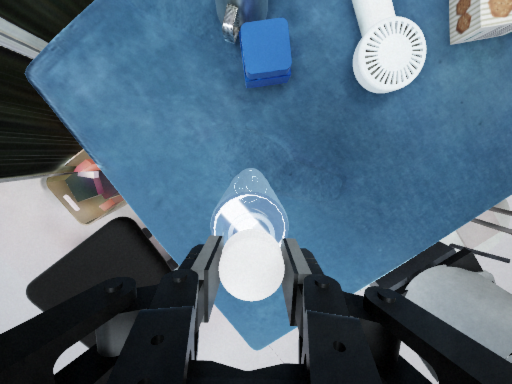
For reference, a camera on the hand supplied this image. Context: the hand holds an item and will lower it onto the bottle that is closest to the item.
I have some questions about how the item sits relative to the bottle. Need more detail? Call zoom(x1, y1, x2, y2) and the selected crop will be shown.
zoom(200, 180, 310, 290)
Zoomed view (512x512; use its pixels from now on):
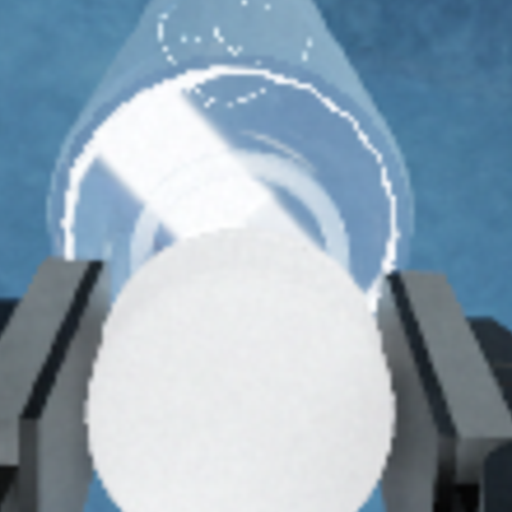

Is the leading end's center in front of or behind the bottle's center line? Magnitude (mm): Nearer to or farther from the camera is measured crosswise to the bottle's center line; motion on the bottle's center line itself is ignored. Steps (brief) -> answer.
Leading end at (241, 364), bottle at (239, 263)
Gap along the axis ≈ 30.6 mm
Pushed straight on, it lands at (241, 263)
Its miss has a component of 0.0 px toward the viewer
Scale that way ≈ 6.67 px/mm
Offset = 0.0 / 6.67 = 0.0 mm
Answer: 0.0 mm
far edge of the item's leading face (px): (239, 498)
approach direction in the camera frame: [-0.01, -0.18, 0.98]
